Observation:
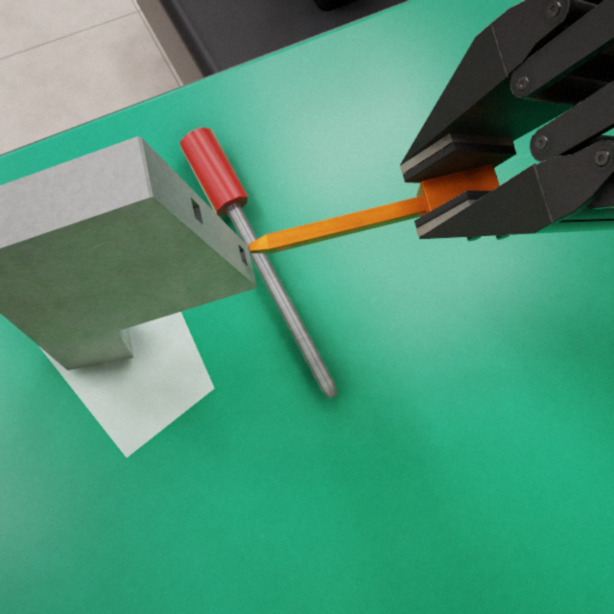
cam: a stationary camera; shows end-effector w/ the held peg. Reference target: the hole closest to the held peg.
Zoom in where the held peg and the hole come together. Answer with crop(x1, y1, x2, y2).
crop(210, 170, 350, 310)
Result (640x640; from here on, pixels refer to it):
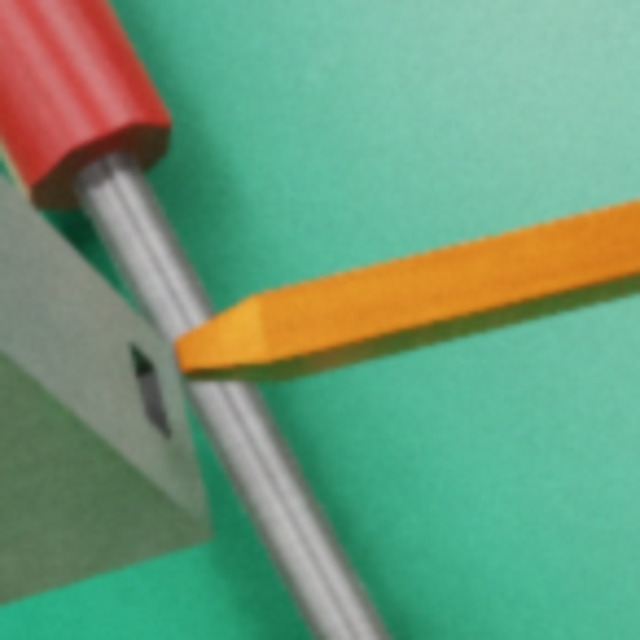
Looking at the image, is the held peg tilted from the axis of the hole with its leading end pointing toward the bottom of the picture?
No
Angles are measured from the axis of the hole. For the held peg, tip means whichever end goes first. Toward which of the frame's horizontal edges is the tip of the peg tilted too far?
Toward the top edge
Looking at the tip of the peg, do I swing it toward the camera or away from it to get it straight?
Away
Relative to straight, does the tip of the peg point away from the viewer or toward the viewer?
toward
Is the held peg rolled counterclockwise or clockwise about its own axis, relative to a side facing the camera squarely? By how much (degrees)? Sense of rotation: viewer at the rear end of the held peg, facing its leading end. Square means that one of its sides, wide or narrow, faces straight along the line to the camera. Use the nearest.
Clockwise, 16°
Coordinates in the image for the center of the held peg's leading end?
(178, 361)
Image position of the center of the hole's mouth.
(150, 391)
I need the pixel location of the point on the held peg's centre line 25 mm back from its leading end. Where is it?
(546, 270)
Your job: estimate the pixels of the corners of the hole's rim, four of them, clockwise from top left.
(128, 339), (154, 365), (173, 443), (146, 418)
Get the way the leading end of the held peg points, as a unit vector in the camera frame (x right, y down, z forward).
[-0.97, 0.24, 0.01]
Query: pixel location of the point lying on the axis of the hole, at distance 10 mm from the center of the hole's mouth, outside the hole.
(291, 346)
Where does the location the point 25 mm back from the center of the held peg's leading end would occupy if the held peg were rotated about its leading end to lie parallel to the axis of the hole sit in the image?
(538, 246)
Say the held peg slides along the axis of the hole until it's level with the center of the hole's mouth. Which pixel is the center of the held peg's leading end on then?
(139, 373)
